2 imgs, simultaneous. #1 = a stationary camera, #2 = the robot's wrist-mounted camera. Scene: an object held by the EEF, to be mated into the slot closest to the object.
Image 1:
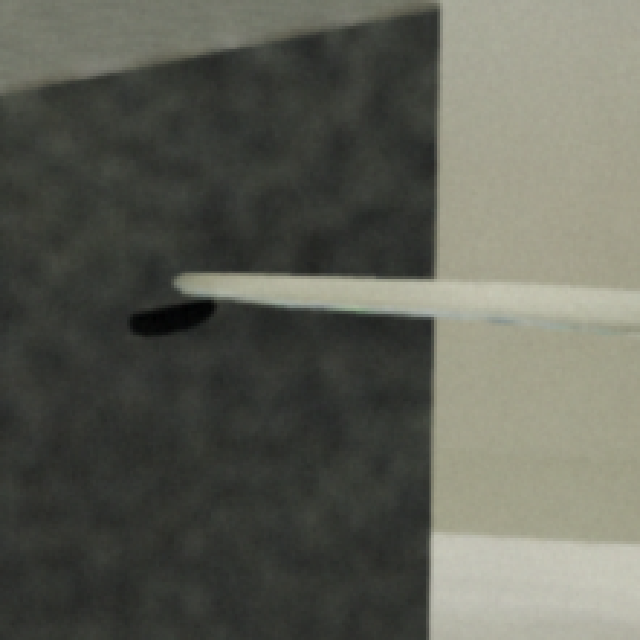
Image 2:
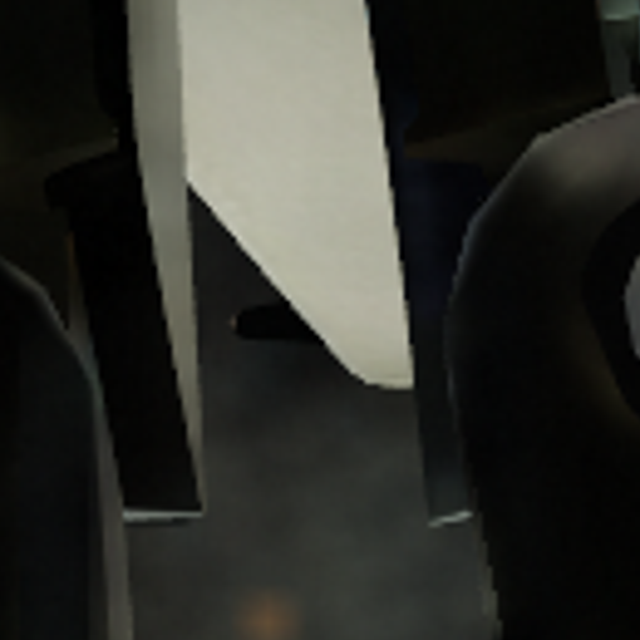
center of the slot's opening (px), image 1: (172, 319)
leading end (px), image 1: (174, 280)
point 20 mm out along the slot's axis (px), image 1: (341, 354)
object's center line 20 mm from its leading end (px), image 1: (370, 303)
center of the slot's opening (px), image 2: (340, 321)
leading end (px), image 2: (406, 383)
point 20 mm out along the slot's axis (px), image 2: (386, 144)
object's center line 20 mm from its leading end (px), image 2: (376, 213)
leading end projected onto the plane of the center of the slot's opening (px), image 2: (399, 406)
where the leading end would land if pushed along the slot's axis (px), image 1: (150, 275)
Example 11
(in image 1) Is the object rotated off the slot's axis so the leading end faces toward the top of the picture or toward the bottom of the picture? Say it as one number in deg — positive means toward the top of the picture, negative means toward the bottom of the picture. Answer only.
-4
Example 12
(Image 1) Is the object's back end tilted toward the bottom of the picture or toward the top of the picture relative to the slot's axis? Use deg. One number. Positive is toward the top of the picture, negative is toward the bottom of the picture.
4
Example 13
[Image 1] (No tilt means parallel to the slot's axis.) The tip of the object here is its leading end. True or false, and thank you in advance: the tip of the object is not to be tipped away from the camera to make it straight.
False
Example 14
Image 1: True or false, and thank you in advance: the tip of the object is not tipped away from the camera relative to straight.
True
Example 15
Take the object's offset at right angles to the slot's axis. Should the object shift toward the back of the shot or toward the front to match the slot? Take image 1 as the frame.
Toward the back
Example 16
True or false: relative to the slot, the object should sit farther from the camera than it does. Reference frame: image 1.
True
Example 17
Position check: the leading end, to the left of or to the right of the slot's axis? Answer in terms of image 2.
right
